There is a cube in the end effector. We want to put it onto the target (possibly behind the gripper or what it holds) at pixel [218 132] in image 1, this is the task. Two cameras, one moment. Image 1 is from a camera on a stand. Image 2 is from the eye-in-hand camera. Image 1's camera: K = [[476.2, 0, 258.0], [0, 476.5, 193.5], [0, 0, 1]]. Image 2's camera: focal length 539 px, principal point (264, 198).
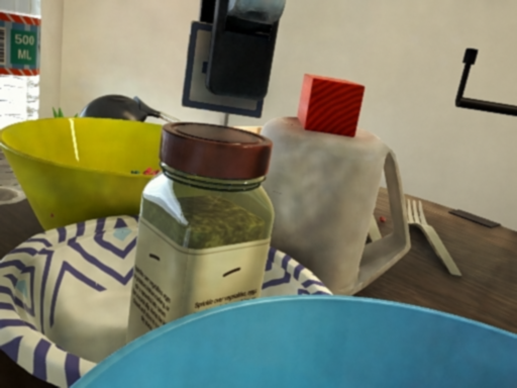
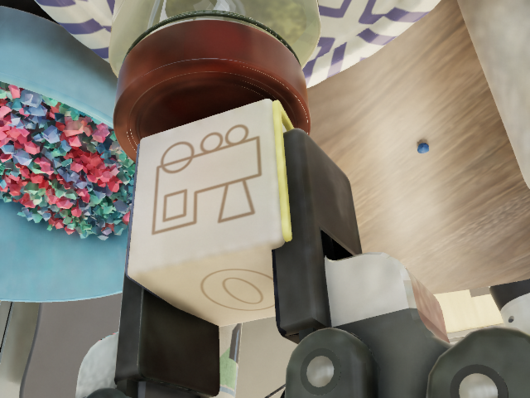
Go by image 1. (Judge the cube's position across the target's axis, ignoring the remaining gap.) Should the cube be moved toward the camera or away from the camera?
toward the camera

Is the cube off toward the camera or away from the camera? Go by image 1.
away from the camera

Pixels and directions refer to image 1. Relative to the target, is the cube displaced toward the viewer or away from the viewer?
Away from the viewer
